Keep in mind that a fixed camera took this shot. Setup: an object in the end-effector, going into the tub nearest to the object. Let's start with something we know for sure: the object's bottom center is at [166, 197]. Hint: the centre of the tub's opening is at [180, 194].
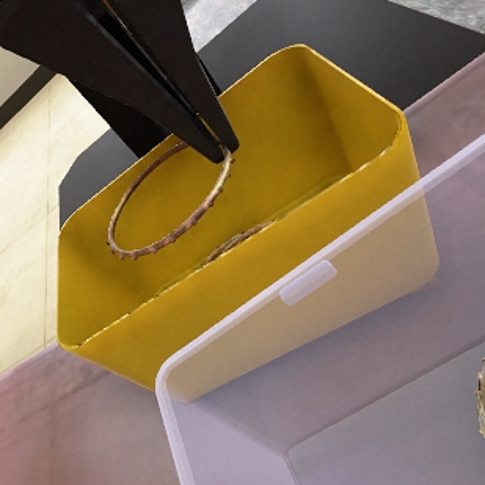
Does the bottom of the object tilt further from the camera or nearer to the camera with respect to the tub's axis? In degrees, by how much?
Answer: nearer, 5°
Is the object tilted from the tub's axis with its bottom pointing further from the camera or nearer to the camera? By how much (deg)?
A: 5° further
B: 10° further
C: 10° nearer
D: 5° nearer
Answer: D
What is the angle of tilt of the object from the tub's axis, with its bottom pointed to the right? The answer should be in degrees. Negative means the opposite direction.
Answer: +1
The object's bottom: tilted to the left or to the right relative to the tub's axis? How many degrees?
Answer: right, 1°
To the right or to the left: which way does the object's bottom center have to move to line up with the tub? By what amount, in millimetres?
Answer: right, 4.3 mm
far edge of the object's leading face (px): [146, 173]
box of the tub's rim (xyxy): [58, 40, 419, 358]
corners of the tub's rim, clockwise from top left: [60, 225], [294, 40], [419, 132], [58, 358]
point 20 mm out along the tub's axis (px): [147, 157]
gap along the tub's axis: 2.7 mm
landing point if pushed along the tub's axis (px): [171, 201]
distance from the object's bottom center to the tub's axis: 4.3 mm
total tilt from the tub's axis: 5°
